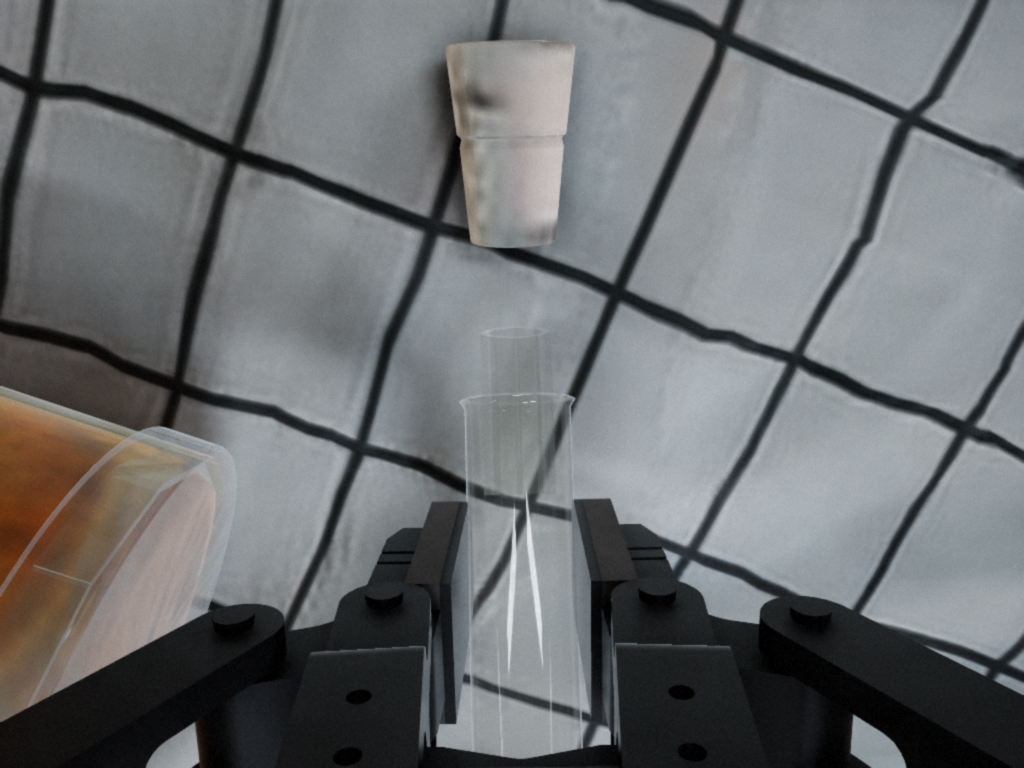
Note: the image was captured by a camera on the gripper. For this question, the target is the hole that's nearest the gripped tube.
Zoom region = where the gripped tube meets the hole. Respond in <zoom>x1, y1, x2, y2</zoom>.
<zoom>270, 150, 680, 560</zoom>
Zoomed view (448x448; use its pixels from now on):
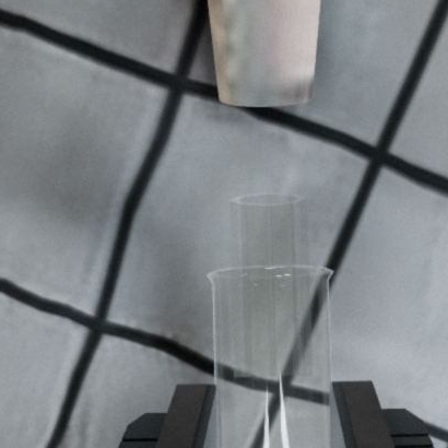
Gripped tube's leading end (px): (268, 199)
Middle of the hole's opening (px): (265, 100)
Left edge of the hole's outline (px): (223, 101)
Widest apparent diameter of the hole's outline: 83 px
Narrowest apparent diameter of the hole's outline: 12 px
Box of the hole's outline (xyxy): [223, 94, 306, 106]
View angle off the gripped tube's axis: 80.3°
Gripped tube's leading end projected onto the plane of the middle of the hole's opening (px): (266, 98)
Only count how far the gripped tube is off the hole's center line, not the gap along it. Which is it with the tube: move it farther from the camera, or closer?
Move it closer to the camera, 2.2 mm.
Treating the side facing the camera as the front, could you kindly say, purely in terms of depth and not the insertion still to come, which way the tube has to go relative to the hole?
Toward the front
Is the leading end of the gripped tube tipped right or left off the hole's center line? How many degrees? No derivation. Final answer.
Left, 0.8°
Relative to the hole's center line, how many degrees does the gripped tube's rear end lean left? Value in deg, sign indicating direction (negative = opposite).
-0.8
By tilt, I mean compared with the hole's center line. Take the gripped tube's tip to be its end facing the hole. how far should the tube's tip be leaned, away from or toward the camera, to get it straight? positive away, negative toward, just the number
-23.7°
